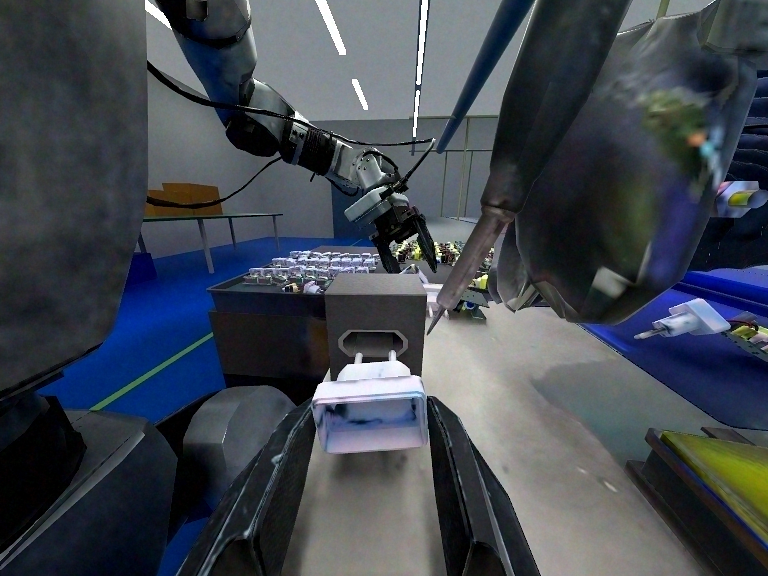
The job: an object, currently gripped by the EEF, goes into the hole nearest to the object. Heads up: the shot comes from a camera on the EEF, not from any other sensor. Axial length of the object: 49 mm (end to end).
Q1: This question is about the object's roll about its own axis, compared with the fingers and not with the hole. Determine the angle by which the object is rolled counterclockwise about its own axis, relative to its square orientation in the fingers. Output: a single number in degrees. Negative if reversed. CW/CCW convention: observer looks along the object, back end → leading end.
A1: 8
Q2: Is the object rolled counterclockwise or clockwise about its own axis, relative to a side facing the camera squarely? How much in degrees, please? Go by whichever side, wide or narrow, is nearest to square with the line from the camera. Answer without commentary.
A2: 9° counterclockwise
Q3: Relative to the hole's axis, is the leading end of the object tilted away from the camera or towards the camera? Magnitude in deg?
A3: 0°
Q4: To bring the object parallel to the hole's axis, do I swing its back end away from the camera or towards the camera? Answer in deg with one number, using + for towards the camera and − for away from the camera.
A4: 0
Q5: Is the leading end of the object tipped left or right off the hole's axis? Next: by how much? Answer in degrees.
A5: 0°
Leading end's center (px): x=375, y=352
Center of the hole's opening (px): x=373, y=343
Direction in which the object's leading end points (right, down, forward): [0.00, -0.32, 0.95]
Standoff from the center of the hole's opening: 9.4 mm
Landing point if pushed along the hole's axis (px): x=376, y=343
